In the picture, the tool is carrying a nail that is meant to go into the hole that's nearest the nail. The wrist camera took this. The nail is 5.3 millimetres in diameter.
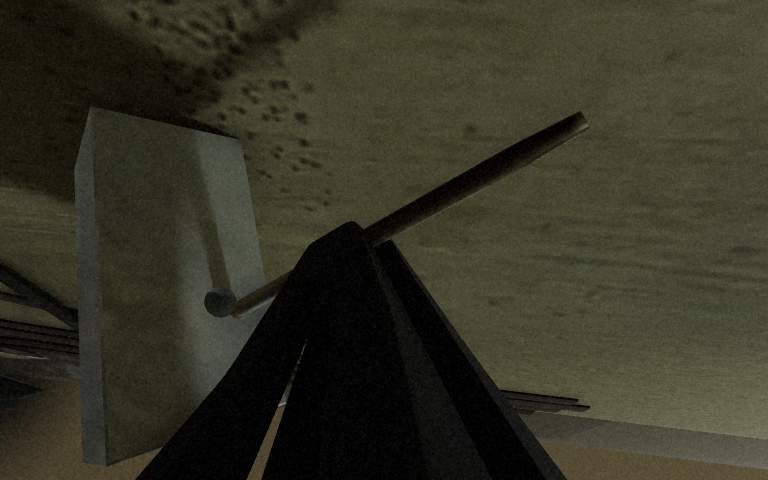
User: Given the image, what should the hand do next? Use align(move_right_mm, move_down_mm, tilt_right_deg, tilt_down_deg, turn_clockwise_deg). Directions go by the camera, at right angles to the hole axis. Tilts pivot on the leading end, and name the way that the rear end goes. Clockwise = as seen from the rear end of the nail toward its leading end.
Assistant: align(-3.5, -2.8, -11, 9, 0)
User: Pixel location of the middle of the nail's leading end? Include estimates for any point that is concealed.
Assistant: [235, 311]
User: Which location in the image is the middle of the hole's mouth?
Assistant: [221, 301]
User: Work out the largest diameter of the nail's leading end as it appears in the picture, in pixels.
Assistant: 19 px
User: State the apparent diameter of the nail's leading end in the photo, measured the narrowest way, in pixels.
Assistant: 16 px
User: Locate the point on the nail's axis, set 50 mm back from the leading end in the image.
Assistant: [374, 235]
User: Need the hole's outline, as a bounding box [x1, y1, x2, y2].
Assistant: [204, 286, 236, 317]
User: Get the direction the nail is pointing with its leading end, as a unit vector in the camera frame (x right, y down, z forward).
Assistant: [-0.80, 0.43, 0.43]
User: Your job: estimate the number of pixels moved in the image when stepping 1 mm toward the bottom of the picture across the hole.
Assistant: 3.4
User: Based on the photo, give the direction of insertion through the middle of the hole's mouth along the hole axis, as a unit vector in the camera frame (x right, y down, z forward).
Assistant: [-0.68, 0.37, 0.64]
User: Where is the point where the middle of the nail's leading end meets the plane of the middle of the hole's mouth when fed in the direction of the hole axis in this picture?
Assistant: [230, 313]
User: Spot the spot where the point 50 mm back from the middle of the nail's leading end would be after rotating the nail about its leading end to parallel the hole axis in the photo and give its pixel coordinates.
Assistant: [341, 249]
